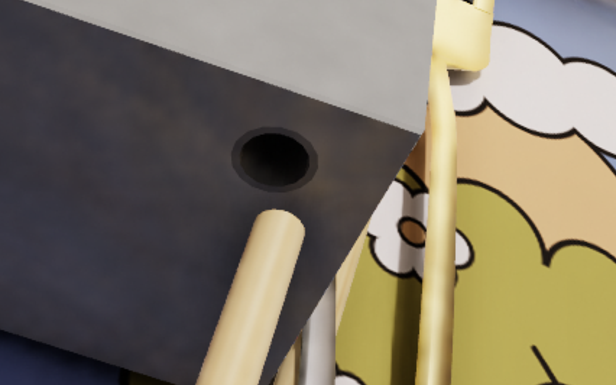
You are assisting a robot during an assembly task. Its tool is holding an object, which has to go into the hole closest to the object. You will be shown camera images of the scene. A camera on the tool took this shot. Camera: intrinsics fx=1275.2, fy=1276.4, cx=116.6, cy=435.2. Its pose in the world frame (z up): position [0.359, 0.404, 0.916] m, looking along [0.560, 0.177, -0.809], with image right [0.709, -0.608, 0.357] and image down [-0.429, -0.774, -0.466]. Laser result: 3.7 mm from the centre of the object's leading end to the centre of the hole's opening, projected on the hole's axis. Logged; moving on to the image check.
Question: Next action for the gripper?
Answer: Swing the object's tail end 6° to the right, pivoting on its leading end. Move the object 1.9 mm to the left and 5.0 mm toward the viewer. Then slide it straight in.
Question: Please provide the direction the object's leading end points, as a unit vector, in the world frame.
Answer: [0.85, 0.52, 0.04]
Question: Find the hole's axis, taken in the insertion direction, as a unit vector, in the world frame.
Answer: [0.80, 0.60, 0.00]
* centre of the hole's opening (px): (274, 160)
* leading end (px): (281, 223)
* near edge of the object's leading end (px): (284, 205)
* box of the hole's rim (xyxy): [239, 133, 309, 186]
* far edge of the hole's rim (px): (269, 186)
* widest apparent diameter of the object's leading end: 51 px
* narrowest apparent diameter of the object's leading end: 36 px
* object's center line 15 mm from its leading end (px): (244, 330)
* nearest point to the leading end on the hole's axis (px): (269, 185)
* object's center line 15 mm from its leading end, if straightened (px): (261, 333)
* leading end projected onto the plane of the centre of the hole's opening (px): (285, 198)
